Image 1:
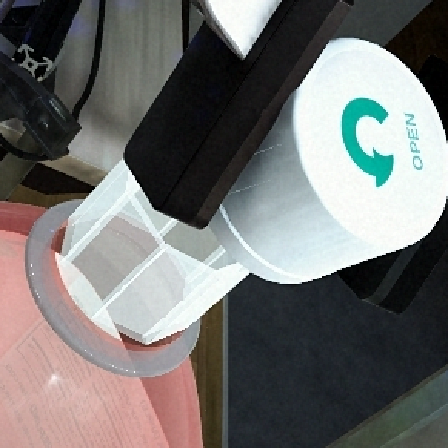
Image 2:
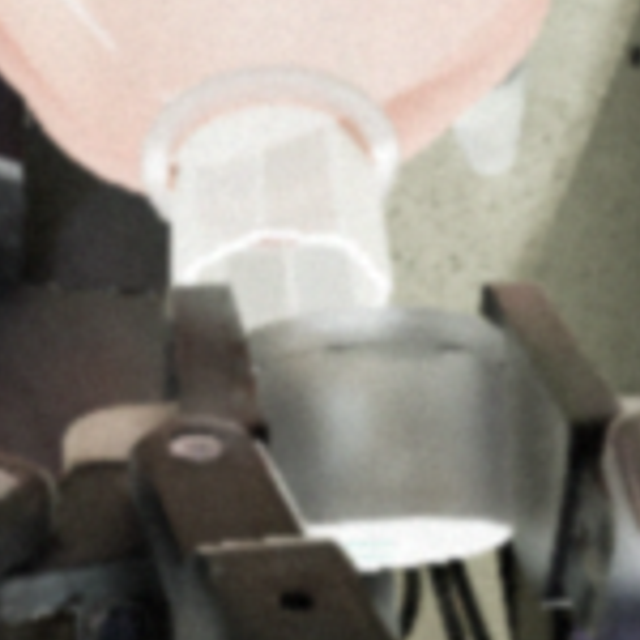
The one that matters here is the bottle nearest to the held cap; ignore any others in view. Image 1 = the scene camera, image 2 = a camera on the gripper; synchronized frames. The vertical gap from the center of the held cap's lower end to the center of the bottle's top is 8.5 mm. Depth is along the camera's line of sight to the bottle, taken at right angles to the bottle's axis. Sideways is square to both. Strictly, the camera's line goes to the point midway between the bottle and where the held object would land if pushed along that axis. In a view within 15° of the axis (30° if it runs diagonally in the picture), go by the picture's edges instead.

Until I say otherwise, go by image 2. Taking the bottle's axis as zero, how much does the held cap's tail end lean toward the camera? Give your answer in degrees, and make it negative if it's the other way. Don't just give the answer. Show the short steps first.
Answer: If it were straight, the held cap would be seen about 53° from end-on
It's seen about 73° from end-on
Its tail end leans 73 - 53 = 20° away from the camera, so its leading end points toward the camera
=> -20
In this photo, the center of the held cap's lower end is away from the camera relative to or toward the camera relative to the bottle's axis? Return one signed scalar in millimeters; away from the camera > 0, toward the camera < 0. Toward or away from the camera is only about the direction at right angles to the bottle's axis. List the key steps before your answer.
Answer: Image 2: leading end at (365, 347), bottle at (281, 303)
Image 1: leading end at (274, 183), bottle at (196, 205)
Let g be the gap along the axis, d the offset away from image 2's camera, and s the offset to the right in image 2
s ≈ 9.1 mm
In image 2 it looks 5.9 mm out along the axis: 0.77 g + 0.64 d - 0.02 s = 5.9
In image 1 it looks 10.9 mm out along the axis: 0.8 g - 0.42 d + 0.42 s = 10.9
Solving: g = 8.5 mm, d = -0.7 mm
=> -0.7
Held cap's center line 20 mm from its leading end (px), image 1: (363, 144)
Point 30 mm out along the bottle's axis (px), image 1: (322, 83)
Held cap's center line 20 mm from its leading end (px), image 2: (376, 522)
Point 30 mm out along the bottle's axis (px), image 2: (298, 522)
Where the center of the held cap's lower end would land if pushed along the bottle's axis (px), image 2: (358, 290)
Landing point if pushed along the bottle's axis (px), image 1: (241, 213)
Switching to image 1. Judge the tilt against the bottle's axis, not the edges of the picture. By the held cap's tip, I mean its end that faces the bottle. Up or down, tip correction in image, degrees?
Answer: Down 13°
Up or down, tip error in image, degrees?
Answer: Up 13°
